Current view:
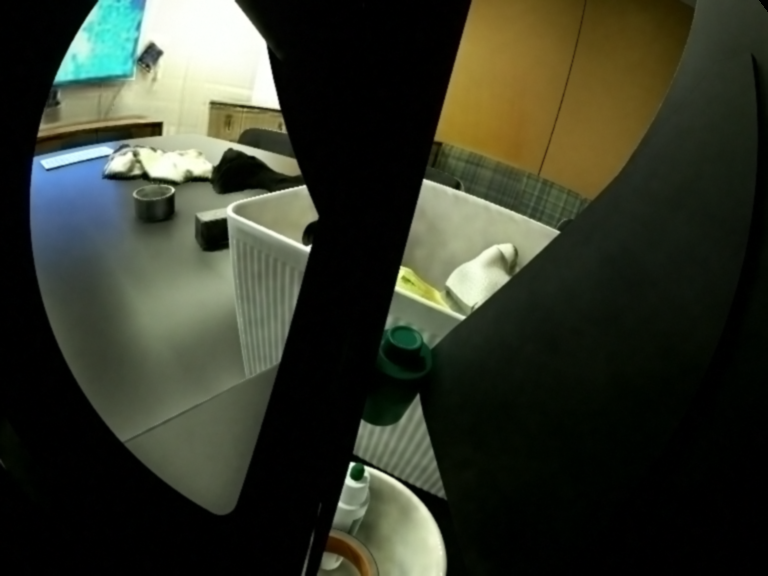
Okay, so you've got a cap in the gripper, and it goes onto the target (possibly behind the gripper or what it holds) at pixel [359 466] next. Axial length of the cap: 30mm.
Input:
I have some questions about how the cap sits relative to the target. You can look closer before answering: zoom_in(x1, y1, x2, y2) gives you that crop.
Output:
zoom_in(250, 290, 450, 490)
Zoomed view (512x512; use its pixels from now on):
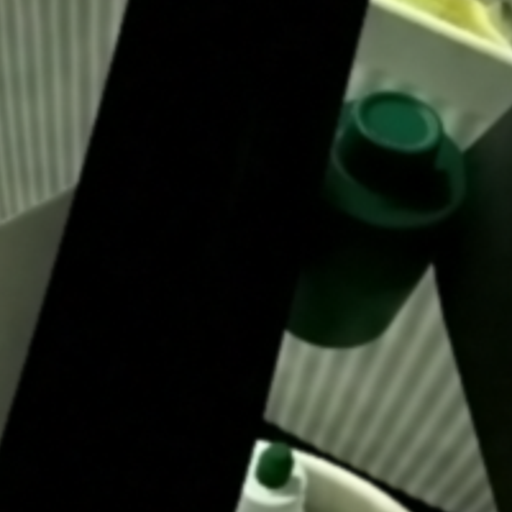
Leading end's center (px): [329, 293]
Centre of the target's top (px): [280, 450]
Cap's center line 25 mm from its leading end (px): [383, 151]
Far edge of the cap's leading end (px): [347, 245]
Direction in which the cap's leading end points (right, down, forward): [-0.23, 0.82, 0.53]
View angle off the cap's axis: 38°
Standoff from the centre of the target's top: 0.0301 m
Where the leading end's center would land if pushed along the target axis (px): [283, 415]
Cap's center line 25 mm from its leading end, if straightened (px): [383, 143]
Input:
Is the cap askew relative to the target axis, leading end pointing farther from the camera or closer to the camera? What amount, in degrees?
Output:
Farther, 3°
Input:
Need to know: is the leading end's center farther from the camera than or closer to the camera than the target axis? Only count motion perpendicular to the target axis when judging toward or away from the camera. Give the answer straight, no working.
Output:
Farther
